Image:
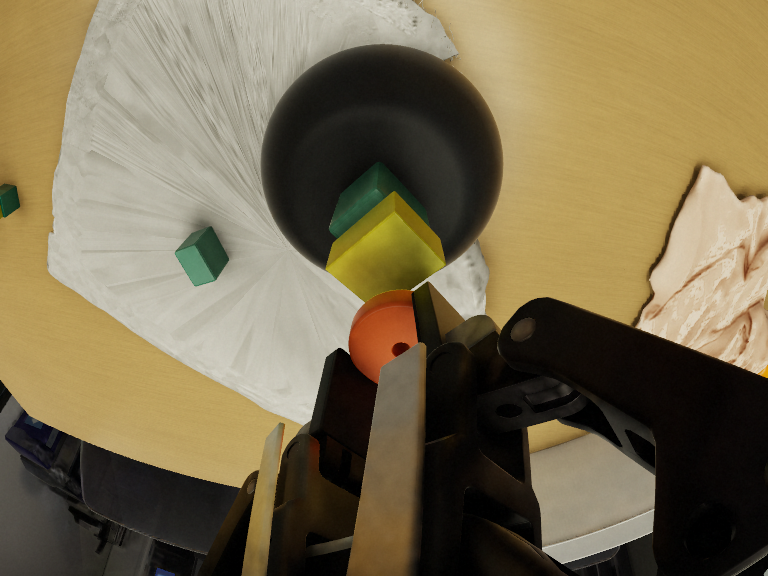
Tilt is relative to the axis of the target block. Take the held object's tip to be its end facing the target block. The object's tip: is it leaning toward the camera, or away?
away

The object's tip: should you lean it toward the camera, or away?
toward

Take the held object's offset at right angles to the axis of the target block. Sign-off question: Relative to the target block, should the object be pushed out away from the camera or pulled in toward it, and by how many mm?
In toward the camera, 16.8 mm

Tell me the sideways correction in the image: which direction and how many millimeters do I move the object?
Left, 5.7 mm

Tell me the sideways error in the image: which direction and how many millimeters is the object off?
Right, 5.7 mm
